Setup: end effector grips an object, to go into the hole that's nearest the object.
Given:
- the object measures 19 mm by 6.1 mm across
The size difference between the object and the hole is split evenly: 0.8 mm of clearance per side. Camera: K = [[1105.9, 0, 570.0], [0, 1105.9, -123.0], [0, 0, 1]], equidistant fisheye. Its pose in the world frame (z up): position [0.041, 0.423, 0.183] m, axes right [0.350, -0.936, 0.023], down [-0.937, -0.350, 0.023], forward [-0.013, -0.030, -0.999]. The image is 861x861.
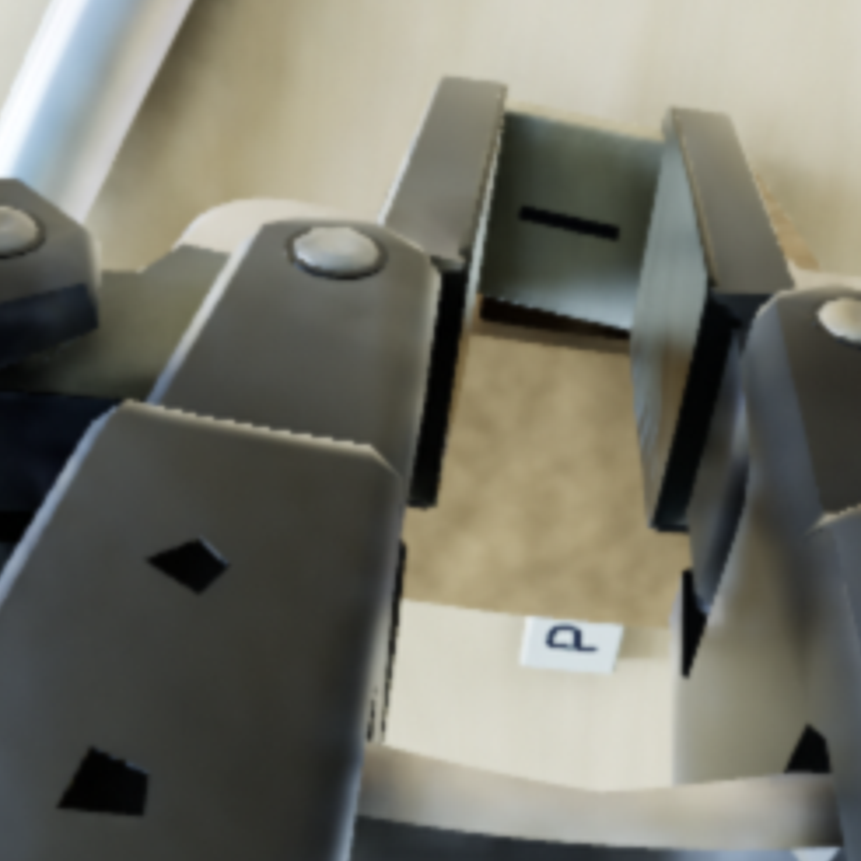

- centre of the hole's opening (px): (582, 319)
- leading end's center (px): (560, 304)
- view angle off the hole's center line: 66°
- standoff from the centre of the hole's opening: 2 mm
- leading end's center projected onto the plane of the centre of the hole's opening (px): (556, 326)

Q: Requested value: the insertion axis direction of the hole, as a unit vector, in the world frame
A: [-0.98, -0.20, 0.00]

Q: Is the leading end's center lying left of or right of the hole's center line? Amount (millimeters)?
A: left, 2 mm

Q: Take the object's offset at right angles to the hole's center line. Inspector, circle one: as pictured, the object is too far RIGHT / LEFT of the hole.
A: Left

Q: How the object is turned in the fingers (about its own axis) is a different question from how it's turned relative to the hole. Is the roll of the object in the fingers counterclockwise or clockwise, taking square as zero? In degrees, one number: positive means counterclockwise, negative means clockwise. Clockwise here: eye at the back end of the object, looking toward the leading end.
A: -14

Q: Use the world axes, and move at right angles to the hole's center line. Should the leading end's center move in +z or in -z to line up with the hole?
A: -z

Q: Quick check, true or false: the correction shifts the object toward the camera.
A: False

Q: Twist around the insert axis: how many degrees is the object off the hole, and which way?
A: 15°, clockwise

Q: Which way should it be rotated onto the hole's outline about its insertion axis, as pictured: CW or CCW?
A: CCW

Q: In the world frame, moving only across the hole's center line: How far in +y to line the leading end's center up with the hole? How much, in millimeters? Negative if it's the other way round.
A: -3
